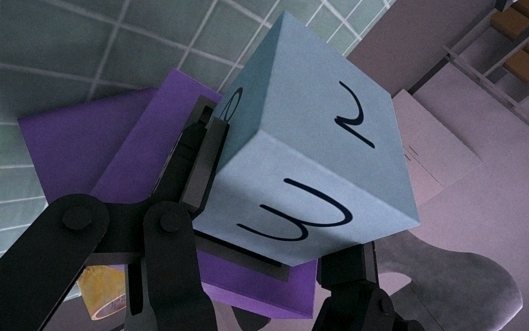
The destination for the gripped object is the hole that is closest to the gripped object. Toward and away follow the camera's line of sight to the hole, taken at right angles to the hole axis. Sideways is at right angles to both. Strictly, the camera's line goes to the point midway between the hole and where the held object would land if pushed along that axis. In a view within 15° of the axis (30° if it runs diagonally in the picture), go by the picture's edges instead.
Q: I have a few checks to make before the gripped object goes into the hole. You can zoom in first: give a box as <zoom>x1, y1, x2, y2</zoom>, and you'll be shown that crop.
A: <zoom>40, 1, 370, 331</zoom>
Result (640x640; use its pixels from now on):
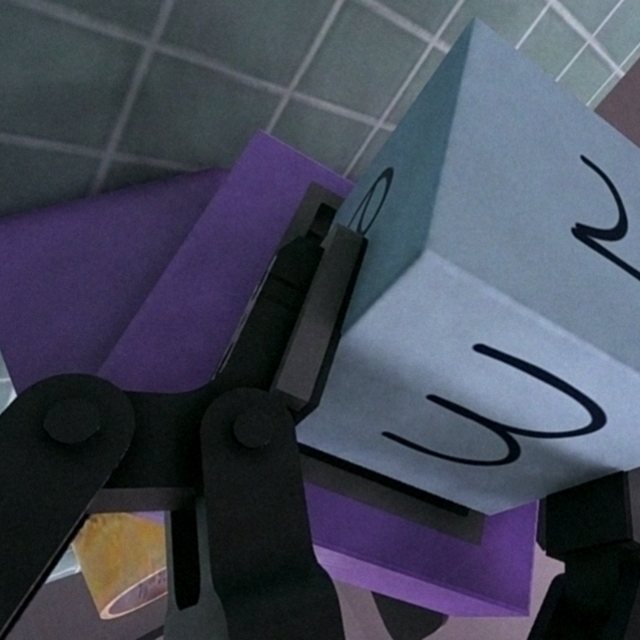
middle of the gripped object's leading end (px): (407, 354)
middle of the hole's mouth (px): (389, 348)
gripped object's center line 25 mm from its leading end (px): (459, 312)
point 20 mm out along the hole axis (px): (424, 318)
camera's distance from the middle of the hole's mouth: 15.1 cm
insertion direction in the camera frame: [-0.50, 0.43, 0.75]
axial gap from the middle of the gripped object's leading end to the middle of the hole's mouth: 4 mm
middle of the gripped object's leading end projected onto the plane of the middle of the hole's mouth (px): (401, 359)
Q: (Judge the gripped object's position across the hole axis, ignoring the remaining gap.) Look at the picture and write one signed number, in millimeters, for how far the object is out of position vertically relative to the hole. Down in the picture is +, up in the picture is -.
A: +4 mm
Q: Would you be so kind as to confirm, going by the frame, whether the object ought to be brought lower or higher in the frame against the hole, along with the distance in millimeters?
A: Higher, 4 mm
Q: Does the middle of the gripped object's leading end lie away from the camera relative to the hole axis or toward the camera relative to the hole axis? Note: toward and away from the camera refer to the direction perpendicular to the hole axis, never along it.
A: away
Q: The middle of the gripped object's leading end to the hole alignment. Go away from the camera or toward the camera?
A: toward
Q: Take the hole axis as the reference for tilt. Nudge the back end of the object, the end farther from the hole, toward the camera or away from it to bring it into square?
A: Toward the camera
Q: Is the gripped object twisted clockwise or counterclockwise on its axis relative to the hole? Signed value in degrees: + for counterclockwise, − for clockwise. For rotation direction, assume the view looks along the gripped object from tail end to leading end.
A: +1
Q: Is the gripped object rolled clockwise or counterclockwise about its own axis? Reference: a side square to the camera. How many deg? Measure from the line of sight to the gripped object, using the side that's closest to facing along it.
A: 32° counterclockwise
